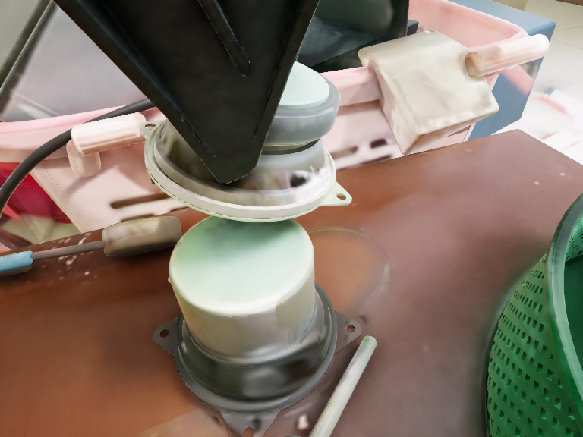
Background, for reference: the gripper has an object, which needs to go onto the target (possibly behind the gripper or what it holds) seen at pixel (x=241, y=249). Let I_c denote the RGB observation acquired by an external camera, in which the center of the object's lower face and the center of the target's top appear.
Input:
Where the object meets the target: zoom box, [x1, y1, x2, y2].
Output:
[150, 77, 510, 437]
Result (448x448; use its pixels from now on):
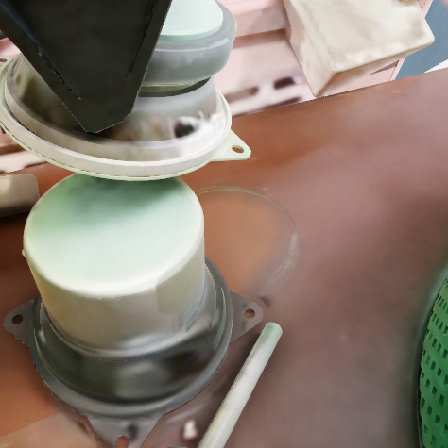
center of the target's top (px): x=113, y=215
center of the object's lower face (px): x=116, y=106
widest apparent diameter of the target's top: 181 px
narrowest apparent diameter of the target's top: 126 px
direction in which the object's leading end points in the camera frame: [-0.20, 0.76, 0.61]
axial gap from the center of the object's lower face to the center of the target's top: 21 mm
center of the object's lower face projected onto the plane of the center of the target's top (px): x=123, y=155
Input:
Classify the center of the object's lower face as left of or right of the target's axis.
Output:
right
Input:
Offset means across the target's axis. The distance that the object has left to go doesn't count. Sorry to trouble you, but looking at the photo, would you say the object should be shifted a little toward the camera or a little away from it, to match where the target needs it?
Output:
toward
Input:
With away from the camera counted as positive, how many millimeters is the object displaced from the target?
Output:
29 mm
